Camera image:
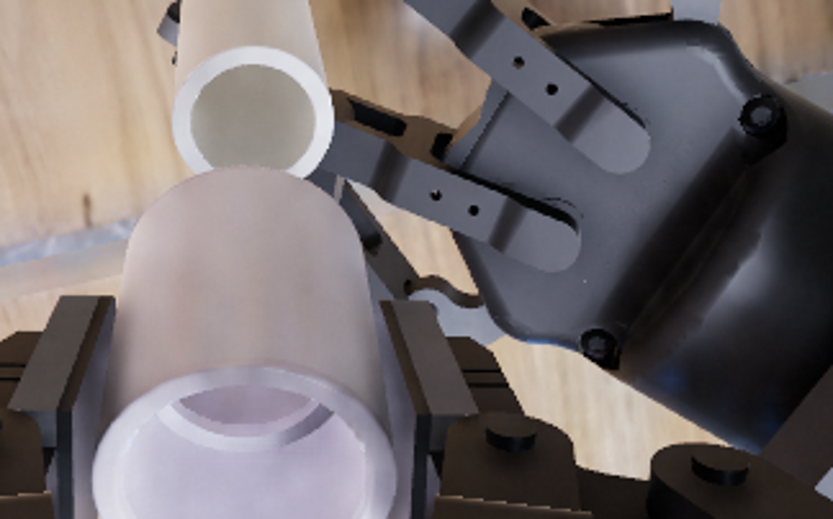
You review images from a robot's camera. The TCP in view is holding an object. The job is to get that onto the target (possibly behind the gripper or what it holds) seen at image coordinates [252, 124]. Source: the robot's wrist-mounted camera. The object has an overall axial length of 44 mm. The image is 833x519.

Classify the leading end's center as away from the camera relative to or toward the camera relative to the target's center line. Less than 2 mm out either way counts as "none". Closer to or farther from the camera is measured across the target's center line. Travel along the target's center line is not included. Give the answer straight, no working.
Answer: away

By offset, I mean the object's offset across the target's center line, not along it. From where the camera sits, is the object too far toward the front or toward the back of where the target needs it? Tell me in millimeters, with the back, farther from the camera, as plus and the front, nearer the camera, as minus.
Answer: +8 mm

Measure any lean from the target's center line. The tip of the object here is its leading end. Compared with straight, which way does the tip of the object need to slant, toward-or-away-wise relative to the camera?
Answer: Away from the camera
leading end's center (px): (245, 268)
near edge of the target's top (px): (249, 46)
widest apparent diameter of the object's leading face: 237 px
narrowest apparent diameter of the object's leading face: 198 px
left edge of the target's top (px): (170, 128)
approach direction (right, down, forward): [-0.05, -0.44, 0.90]
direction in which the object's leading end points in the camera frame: [-0.03, -0.48, 0.87]
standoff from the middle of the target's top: 34 mm
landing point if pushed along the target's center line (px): (241, 165)
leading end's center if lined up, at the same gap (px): (258, 221)
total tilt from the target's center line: 3°
